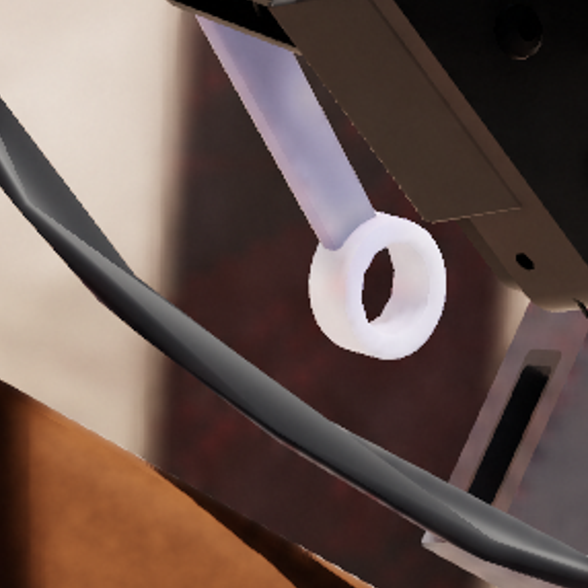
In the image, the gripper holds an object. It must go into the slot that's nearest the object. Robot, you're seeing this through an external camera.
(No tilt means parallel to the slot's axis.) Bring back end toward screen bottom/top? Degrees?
Toward screen bottom, 27°
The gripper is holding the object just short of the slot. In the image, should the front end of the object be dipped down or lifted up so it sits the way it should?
up
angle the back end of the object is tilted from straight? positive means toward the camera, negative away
+15°
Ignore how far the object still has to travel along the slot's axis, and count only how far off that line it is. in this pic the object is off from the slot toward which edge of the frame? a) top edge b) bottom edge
a
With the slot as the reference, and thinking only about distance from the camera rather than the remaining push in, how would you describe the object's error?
Further from the camera than the target
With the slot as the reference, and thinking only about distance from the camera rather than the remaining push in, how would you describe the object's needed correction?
Closer to the camera
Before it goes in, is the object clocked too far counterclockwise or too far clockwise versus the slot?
counterclockwise
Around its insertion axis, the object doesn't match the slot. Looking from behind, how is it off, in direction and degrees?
Counter-clockwise by 8°
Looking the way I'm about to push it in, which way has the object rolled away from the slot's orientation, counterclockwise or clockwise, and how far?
Counterclockwise, 8°.
